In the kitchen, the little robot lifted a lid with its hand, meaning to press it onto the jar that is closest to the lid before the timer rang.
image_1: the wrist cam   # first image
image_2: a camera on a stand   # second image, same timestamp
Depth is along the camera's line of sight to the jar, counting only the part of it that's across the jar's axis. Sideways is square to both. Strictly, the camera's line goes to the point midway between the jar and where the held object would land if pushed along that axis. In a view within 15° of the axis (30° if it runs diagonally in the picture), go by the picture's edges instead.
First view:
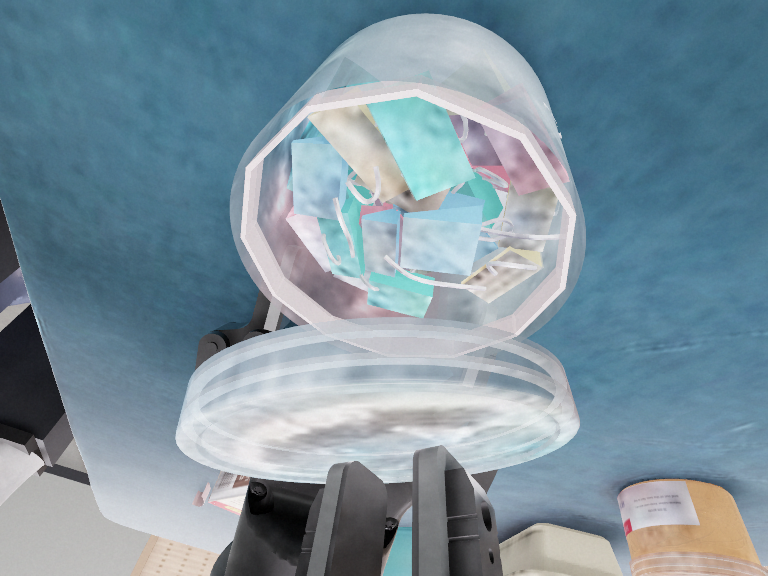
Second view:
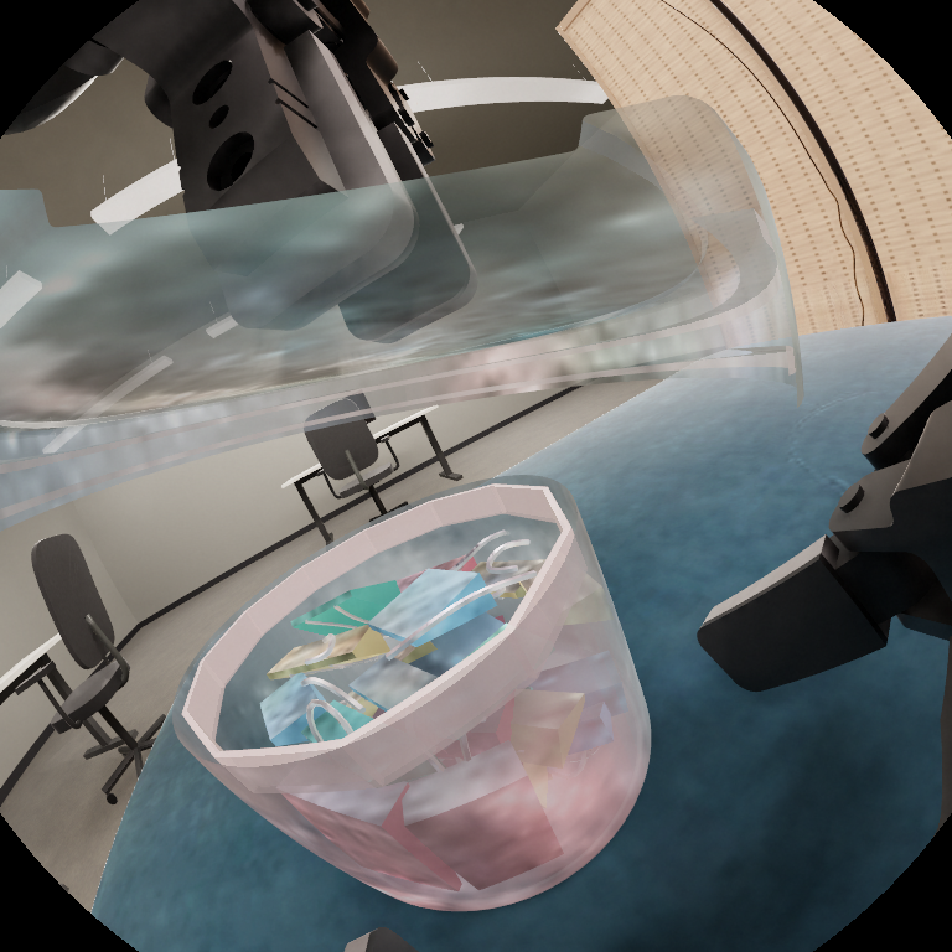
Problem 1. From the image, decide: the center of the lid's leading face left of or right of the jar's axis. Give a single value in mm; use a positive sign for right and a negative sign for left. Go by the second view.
+11.0

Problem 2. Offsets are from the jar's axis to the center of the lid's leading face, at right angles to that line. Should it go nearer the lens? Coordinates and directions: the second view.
No

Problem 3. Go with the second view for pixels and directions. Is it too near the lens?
Yes

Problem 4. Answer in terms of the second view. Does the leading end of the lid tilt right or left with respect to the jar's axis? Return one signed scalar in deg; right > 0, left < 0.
-15

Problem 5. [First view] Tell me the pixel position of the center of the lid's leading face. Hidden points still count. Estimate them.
(379, 407)

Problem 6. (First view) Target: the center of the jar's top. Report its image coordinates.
(397, 262)

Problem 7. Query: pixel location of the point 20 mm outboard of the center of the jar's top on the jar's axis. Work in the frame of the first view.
(386, 314)

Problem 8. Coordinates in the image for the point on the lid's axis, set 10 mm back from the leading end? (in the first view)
(380, 443)

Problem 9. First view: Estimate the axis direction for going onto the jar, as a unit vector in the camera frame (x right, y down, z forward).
[0.17, -0.70, 0.70]

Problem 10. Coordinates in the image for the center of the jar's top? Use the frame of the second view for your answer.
(356, 586)

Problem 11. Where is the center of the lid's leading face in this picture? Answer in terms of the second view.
(344, 430)

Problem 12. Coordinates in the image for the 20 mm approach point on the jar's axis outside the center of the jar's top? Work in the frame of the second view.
(308, 505)

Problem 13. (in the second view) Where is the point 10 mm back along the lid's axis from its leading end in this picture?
(332, 358)

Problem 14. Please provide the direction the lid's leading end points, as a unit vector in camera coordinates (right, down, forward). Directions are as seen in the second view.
[0.16, 0.97, 0.21]

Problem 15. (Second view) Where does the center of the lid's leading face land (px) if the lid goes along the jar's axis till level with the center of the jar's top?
(439, 605)

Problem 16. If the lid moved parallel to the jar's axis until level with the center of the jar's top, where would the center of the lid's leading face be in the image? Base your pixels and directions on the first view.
(394, 328)
